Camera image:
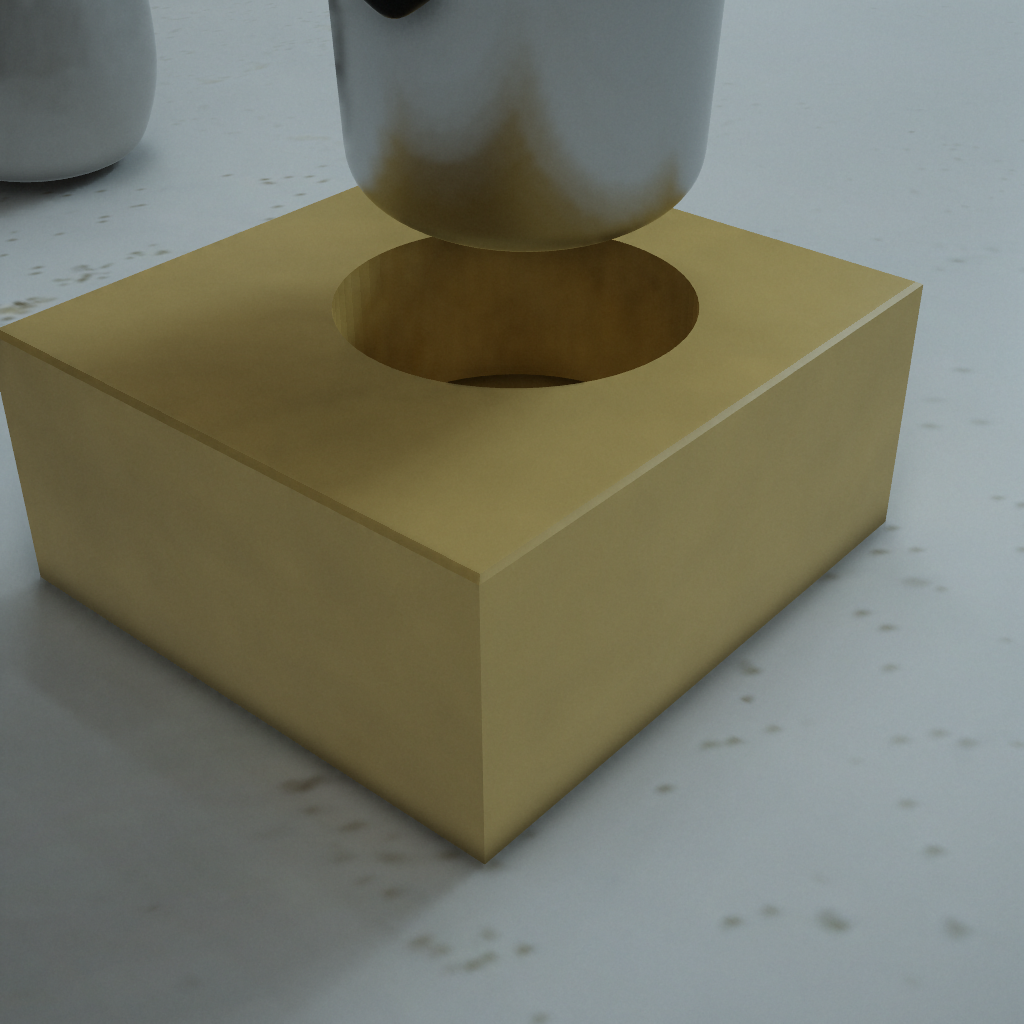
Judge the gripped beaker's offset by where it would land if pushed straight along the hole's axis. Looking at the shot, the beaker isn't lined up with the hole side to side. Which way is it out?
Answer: Right
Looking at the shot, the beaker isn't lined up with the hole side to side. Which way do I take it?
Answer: Left
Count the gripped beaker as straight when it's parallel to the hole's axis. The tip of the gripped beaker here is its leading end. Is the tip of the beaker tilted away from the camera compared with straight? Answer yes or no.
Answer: yes
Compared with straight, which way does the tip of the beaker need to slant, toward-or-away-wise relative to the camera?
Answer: Toward the camera
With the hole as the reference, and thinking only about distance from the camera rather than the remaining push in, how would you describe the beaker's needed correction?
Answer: Closer to the camera
